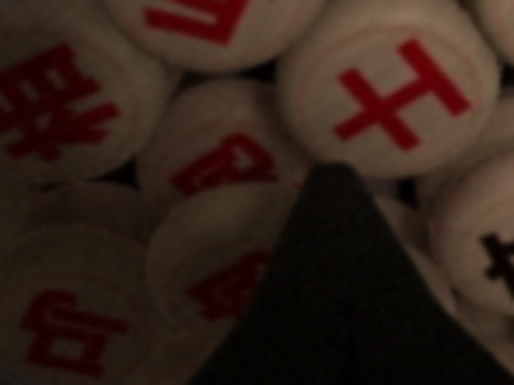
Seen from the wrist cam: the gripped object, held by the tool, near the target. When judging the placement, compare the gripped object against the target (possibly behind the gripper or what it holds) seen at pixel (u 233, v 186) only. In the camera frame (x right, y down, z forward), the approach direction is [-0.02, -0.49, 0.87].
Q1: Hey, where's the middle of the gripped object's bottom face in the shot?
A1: x=258, y=240

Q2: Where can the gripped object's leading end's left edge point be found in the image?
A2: x=156, y=236

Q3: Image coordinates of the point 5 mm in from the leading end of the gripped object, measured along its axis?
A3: x=257, y=275

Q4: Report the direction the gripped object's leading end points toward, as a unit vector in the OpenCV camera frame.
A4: [-0.02, -0.61, 0.80]

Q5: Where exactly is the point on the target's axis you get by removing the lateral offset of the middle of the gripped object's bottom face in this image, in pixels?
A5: x=229, y=238

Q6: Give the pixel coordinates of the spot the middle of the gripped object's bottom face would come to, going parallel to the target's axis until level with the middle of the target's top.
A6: x=261, y=189

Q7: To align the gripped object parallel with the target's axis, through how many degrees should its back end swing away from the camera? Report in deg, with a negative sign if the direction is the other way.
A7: -8

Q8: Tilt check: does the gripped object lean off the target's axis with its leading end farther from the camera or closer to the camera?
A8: Closer
